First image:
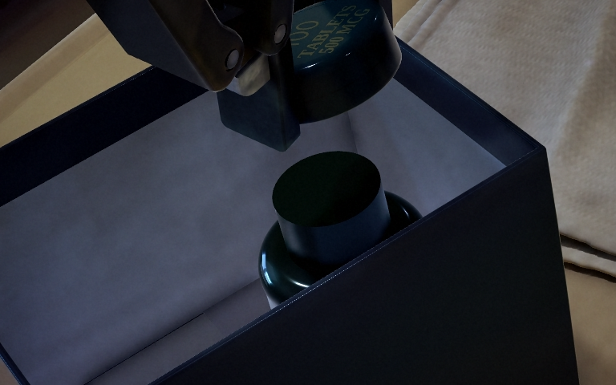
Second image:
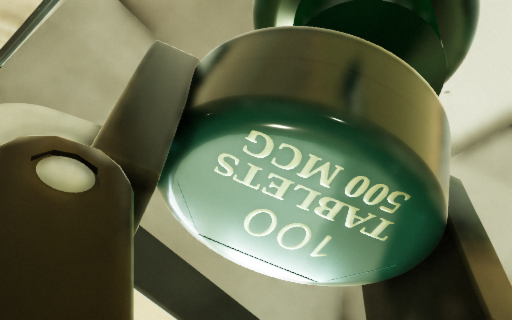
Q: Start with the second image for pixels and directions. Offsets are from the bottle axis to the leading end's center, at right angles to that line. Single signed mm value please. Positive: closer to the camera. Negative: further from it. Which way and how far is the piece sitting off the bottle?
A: 7.5
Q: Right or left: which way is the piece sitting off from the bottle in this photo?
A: left
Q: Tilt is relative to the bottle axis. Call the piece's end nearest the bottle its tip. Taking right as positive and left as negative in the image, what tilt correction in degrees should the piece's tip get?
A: -7.8°
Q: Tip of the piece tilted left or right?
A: Right
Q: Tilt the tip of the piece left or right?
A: Left
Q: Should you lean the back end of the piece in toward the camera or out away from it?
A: toward
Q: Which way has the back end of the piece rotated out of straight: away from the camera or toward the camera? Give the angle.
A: Away from the camera, 12.6°
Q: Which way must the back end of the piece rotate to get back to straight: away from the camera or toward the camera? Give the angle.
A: Toward the camera, 12.6°
